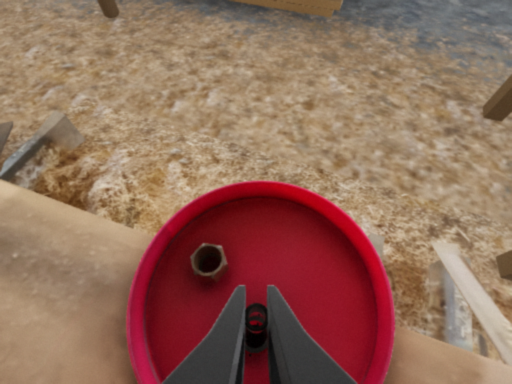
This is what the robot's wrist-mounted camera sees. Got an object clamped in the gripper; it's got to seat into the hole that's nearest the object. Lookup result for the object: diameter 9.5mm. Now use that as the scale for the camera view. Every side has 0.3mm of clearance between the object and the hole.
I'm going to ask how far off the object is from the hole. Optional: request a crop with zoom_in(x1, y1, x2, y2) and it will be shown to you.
zoom_in(210, 284, 310, 384)
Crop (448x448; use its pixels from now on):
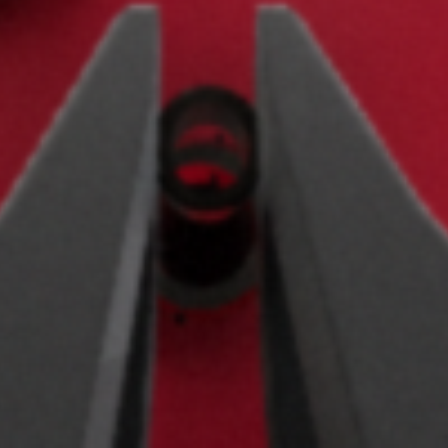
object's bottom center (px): [207, 163]
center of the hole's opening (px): [200, 224]
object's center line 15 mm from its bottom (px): [208, 146]
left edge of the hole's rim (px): [144, 224]
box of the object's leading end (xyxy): [155, 107, 259, 221]
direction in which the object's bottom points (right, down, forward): [-0.01, 0.50, 0.87]
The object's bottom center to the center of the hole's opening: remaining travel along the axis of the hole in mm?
Can't tell exactly from nearly end-on: probably 0 to 13 mm. A look from the side would help.
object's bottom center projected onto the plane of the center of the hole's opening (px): [207, 166]
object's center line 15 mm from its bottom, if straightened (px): [204, 143]
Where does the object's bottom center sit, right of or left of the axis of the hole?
right
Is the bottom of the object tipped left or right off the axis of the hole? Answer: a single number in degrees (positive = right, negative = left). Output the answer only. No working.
-1
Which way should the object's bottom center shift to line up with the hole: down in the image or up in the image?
down
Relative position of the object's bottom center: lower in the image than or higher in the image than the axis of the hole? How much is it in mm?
higher, 4.9 mm
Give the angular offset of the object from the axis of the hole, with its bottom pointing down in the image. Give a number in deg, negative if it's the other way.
-1
